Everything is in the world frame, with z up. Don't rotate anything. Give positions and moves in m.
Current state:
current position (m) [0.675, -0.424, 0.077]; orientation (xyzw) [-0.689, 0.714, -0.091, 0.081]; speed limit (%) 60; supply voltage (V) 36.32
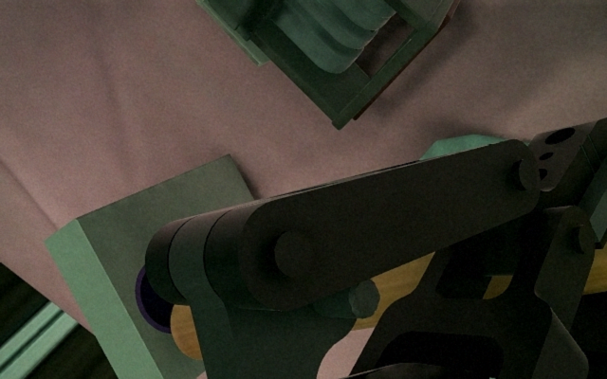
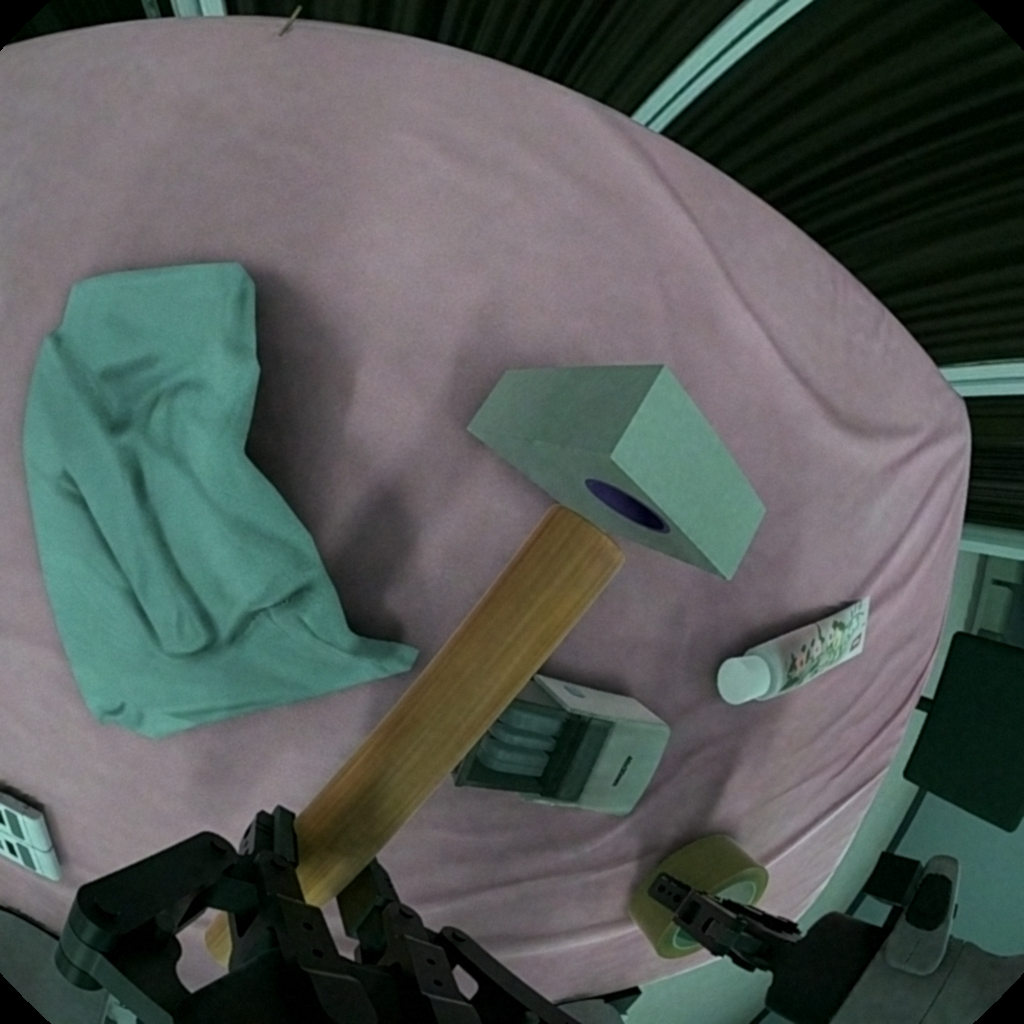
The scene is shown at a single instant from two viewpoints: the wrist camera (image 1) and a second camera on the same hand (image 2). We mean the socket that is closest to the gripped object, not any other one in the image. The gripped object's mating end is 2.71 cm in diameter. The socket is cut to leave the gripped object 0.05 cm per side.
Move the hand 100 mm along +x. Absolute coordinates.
[0.775, -0.424, 0.077]
